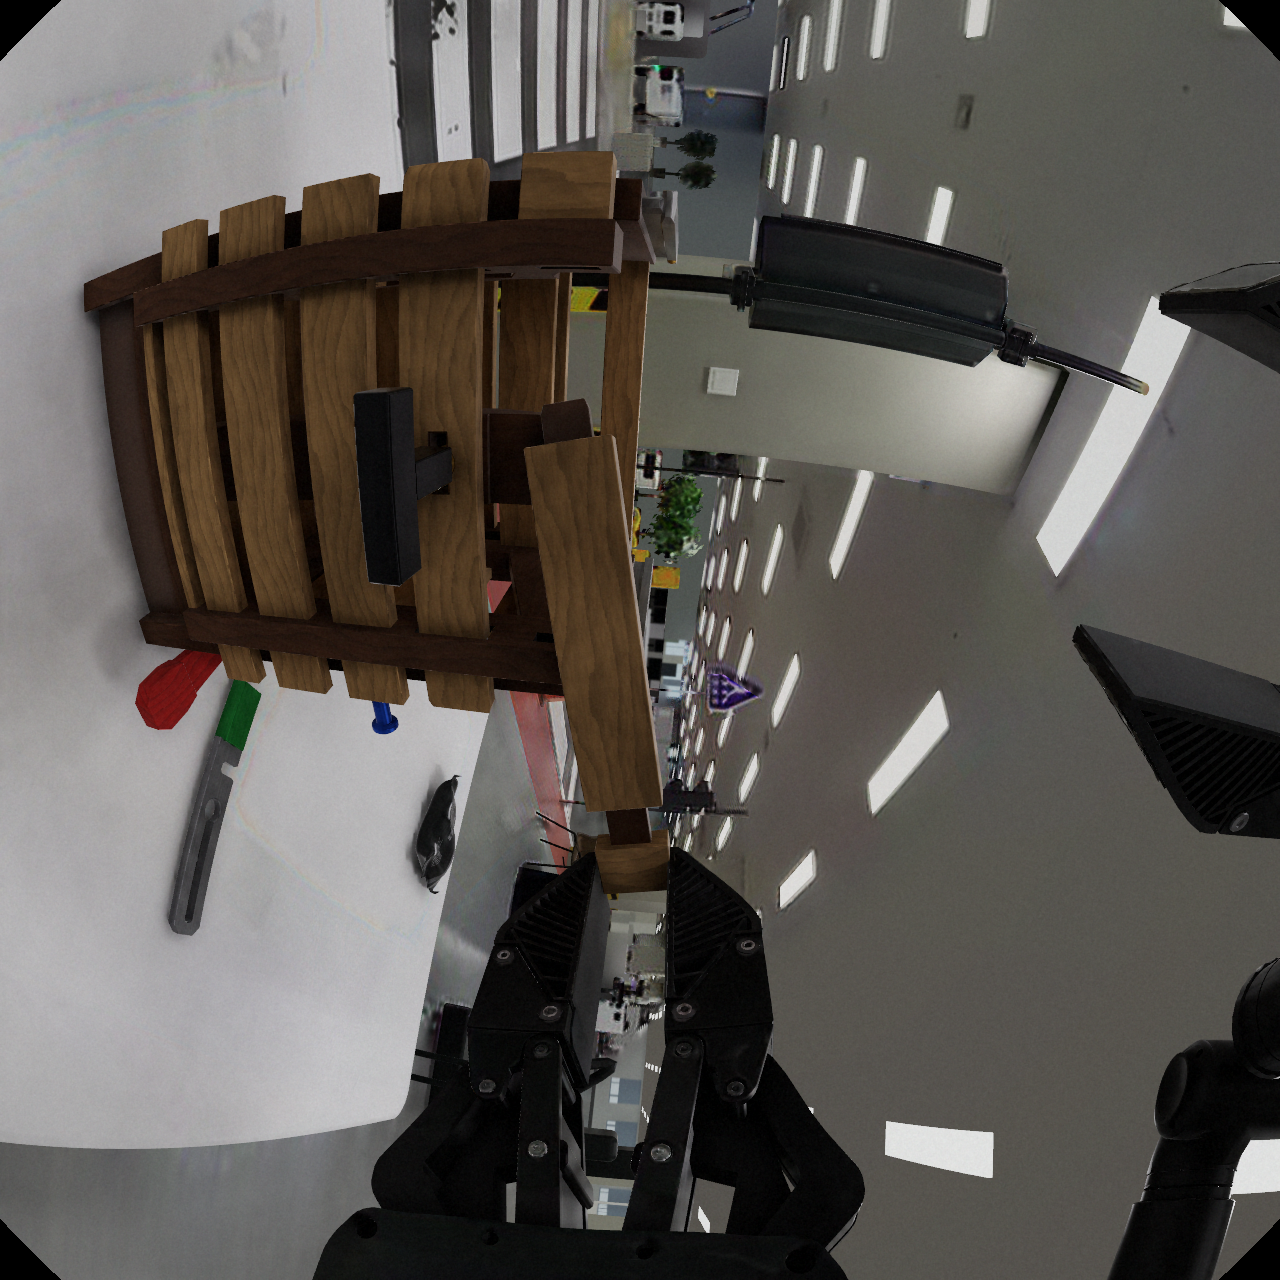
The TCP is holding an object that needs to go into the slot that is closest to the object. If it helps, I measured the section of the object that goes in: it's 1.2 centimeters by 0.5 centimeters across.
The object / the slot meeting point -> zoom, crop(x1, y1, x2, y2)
crop(260, 160, 730, 630)
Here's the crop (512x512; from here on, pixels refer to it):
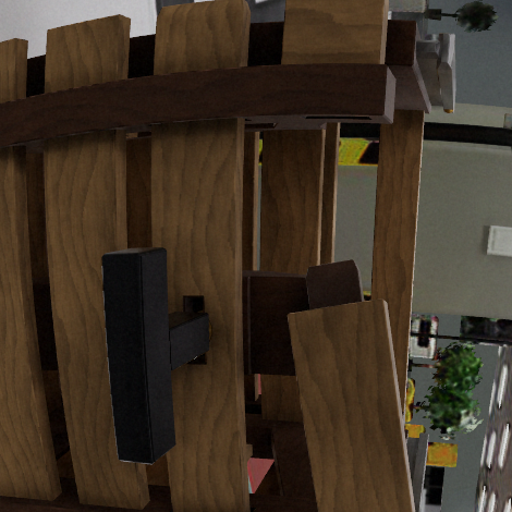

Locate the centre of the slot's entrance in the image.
(335, 117)

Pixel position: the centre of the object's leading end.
(331, 263)

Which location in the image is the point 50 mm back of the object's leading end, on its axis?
(362, 475)

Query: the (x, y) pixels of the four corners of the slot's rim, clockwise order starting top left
(301, 116), (365, 116), (369, 119), (307, 118)

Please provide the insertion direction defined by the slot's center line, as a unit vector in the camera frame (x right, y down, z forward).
[0.07, -0.87, -0.50]

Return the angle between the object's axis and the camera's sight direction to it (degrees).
82 deg

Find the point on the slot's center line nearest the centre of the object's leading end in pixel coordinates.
(329, 261)

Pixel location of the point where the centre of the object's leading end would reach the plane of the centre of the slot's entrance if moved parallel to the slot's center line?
(338, 115)

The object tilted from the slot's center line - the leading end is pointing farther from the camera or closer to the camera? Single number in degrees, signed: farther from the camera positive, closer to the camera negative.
15

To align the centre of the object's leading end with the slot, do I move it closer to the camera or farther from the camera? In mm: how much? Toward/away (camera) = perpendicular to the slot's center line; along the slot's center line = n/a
Can't tell exactly from this view: probably between 2 mm closer and 9 mm farther. I'd look again from closer, or from another side.

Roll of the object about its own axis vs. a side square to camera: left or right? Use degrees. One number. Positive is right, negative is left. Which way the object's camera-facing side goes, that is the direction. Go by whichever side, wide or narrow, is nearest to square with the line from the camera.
-9
